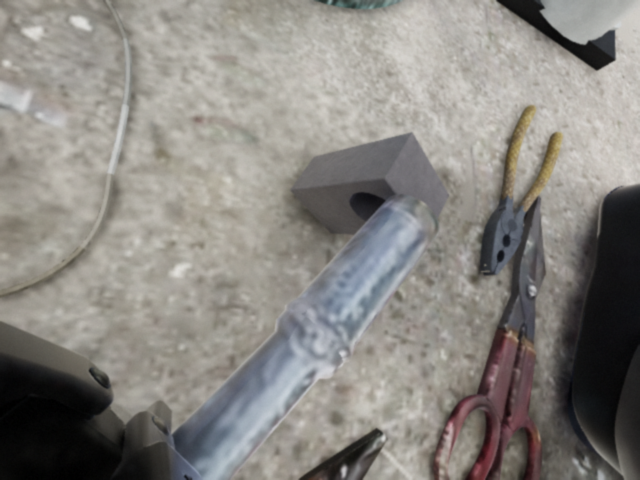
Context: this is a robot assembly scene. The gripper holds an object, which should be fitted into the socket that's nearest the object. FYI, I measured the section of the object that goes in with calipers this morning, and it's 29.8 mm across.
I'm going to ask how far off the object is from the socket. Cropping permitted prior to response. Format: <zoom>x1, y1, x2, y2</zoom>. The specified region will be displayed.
<zoom>250, 130, 550, 430</zoom>
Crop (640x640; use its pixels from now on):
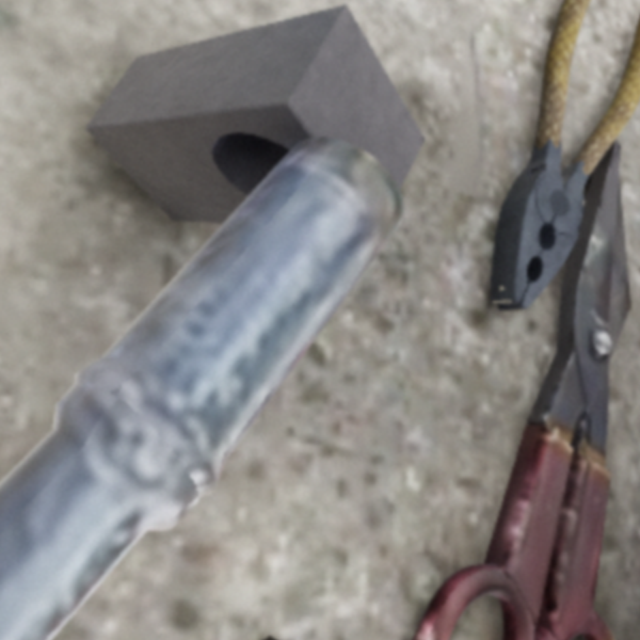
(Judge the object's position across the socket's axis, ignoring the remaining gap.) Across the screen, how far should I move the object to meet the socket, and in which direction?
17.8 mm to the left
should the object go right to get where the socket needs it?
no
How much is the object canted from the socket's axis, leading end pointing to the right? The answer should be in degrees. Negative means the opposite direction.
9.1
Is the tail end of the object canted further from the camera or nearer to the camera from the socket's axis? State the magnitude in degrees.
8.1 degrees nearer
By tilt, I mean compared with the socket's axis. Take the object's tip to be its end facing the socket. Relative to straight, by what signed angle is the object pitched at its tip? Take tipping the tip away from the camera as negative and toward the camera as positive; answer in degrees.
-8.1°
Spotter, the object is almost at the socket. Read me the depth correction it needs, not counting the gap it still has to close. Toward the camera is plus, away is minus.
-16.2 mm
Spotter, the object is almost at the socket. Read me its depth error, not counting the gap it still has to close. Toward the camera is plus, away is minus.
+16.2 mm
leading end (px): (341, 190)
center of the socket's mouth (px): (265, 173)
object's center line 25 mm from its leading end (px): (282, 262)
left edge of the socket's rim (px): (212, 145)
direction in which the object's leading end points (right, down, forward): [0.62, -0.65, 0.44]
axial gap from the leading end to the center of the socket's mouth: 3.8 mm
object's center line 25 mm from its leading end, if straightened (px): (294, 279)
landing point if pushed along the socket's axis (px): (348, 177)
